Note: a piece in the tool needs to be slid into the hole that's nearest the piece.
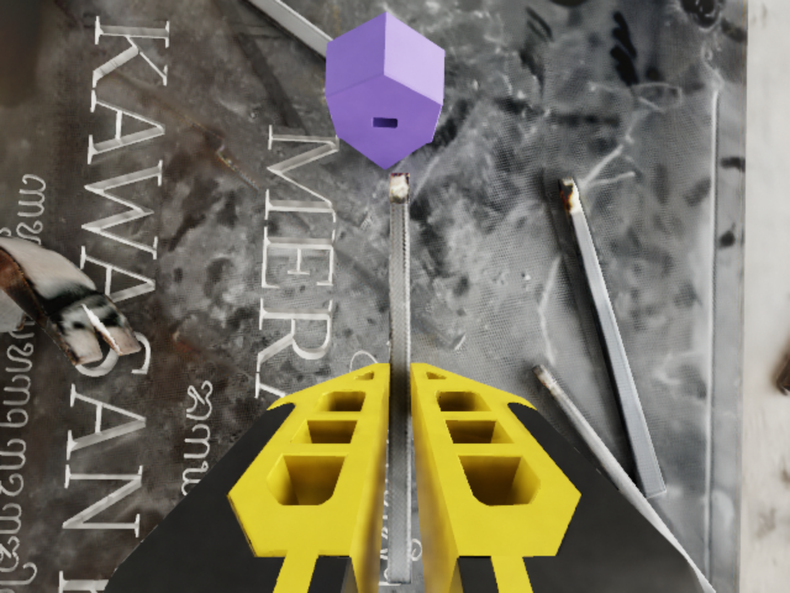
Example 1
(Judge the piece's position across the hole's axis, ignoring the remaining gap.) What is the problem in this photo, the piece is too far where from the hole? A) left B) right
B
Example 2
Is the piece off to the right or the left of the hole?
It's off to the right.
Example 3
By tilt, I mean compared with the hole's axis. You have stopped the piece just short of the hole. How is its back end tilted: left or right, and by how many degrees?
Right, 2°
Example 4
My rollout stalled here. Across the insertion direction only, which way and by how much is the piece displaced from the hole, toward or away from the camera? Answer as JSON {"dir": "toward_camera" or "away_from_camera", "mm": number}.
{"dir": "away_from_camera", "mm": 2.8}
